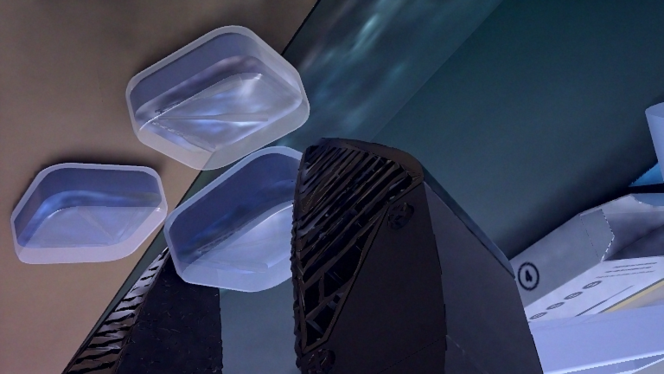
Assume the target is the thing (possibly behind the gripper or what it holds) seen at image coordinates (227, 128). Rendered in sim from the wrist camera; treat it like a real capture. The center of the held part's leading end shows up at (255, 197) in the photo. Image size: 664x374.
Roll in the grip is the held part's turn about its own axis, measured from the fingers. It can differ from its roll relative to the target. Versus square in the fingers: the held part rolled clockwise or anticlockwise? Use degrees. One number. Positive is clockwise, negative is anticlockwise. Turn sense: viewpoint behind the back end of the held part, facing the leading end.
0
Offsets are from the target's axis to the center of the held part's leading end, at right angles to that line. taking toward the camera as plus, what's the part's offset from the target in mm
+3.1 mm
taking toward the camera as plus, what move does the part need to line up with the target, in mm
-3.1 mm
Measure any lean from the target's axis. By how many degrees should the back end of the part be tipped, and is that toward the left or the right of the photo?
4°, toward the left.
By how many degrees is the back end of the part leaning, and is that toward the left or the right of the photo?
4°, toward the right.
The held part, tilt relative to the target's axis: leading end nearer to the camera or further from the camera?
Further
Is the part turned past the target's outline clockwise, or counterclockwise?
counterclockwise
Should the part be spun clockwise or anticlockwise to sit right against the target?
clockwise
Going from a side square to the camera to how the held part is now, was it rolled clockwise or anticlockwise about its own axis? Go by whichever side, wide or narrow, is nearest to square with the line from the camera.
Anticlockwise
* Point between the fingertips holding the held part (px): (258, 200)
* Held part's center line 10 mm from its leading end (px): (270, 235)
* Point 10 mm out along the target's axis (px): (238, 164)
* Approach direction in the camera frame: [-0.31, -0.87, 0.39]
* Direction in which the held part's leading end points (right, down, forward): [-0.37, -0.82, 0.43]
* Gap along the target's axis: 20.9 mm
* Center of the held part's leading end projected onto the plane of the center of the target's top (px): (232, 120)
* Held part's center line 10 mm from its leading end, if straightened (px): (267, 237)
